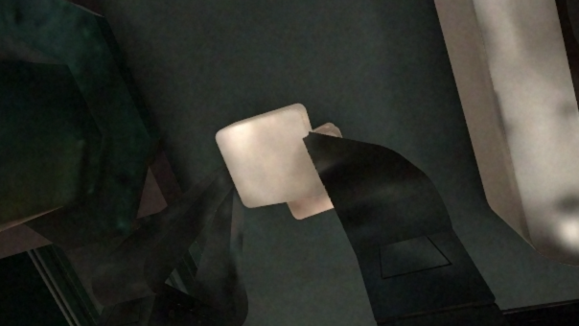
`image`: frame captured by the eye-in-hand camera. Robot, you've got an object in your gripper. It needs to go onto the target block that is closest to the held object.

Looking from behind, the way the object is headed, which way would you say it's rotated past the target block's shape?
Clockwise.
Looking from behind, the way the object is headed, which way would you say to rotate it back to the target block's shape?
Counterclockwise.
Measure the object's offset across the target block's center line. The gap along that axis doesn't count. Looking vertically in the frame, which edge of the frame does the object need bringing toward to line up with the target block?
The bottom edge
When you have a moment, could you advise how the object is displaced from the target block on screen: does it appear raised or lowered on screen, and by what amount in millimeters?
Raised, 16.2 mm
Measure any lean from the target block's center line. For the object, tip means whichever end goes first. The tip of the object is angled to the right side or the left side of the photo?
It is angled to the left side.
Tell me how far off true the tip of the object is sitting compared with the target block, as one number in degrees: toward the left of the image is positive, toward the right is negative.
7°
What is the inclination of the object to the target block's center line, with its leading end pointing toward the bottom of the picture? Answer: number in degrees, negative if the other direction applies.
-3
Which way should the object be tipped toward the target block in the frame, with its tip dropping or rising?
dropping
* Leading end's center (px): (277, 150)
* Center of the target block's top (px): (313, 179)
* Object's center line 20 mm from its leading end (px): (270, 163)
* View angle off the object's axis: 19 degrees
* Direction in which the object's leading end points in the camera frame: [0.16, -0.31, 0.94]
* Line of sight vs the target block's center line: 21 degrees
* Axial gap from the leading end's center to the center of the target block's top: 7.2 mm
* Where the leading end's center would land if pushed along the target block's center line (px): (281, 147)
